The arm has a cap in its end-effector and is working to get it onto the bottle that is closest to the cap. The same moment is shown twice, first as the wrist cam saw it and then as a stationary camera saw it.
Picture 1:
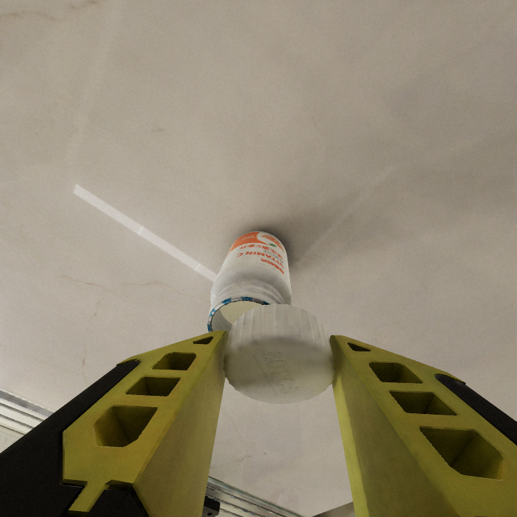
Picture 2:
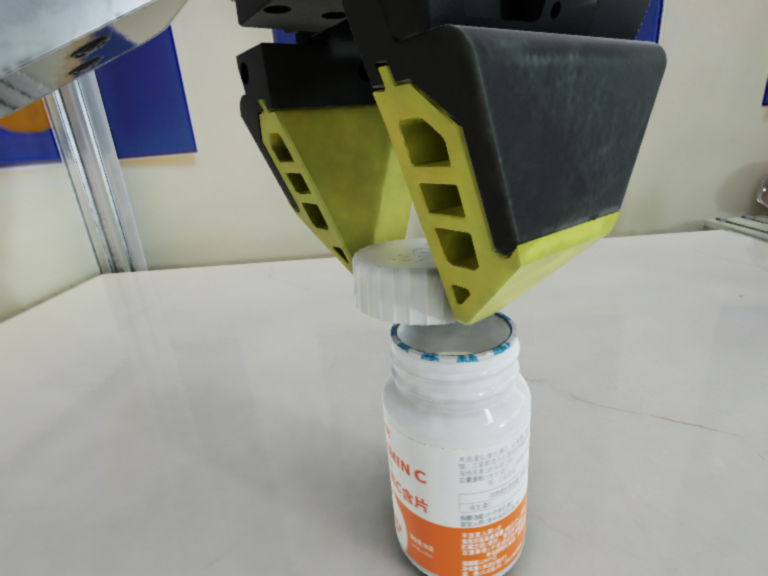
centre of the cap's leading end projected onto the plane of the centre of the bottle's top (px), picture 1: (277, 333)
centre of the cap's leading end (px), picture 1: (277, 341)
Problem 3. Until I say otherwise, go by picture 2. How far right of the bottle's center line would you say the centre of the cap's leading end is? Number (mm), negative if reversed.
-8
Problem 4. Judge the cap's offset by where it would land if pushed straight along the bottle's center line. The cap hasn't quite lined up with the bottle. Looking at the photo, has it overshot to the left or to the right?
It has overshot to the left.
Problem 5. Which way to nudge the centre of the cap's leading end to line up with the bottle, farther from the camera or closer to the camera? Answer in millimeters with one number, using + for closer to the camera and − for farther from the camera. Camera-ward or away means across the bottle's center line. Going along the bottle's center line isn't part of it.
11
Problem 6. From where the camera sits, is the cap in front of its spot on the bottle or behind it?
behind
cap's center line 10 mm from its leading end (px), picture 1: (278, 362)
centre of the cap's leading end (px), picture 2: (422, 299)
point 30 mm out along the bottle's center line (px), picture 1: (235, 397)
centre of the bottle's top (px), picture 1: (246, 330)
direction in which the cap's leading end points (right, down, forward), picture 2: [0.04, 0.95, 0.30]
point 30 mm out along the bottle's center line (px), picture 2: (449, 222)
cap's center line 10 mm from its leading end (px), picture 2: (422, 268)
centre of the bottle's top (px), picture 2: (452, 327)
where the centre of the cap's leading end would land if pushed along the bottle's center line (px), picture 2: (423, 311)
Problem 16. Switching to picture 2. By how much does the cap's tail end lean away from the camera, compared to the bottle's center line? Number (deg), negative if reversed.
3
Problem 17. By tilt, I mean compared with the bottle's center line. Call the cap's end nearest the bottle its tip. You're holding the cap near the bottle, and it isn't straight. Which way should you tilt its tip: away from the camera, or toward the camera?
away
